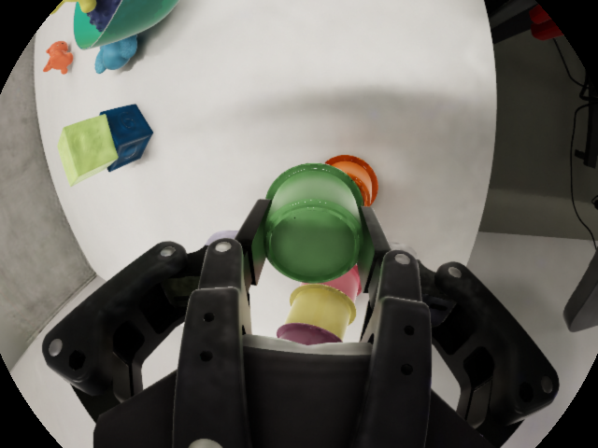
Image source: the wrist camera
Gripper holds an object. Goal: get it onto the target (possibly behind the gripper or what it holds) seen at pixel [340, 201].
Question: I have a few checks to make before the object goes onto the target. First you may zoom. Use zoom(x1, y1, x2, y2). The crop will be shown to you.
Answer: zoom(200, 130, 390, 320)
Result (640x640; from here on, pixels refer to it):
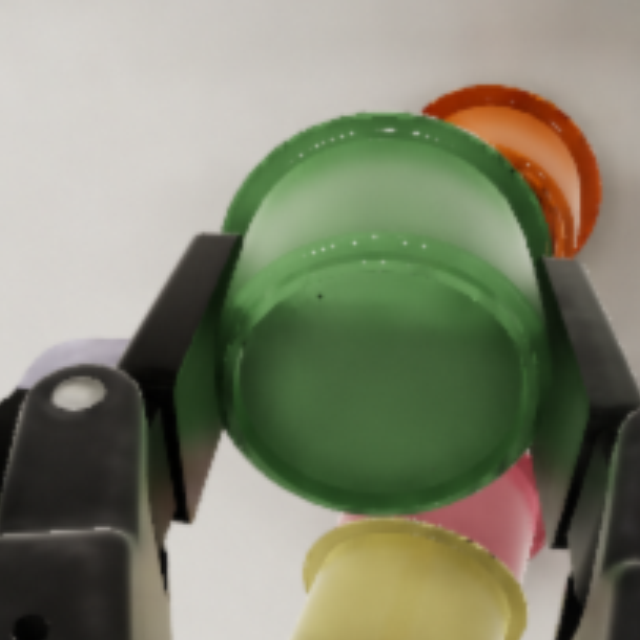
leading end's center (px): (385,271)
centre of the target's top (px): (473,242)
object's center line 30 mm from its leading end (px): (381,373)
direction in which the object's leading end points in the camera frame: [0.08, -0.50, 0.86]
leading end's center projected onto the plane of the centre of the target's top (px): (426,203)
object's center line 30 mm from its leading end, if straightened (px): (324,370)
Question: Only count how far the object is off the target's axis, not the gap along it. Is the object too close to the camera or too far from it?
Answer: Too close
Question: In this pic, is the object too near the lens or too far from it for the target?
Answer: Too near
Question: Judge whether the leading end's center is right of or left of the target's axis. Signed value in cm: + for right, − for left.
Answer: -1.19
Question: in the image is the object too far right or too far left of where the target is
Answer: too far left
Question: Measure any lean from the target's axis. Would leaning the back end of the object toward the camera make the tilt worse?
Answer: Yes
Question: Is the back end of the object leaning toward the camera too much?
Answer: Yes
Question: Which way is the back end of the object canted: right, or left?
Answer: It's canted right.
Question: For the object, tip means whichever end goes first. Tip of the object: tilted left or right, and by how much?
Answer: Left by 13.0°
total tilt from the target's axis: 14.4°
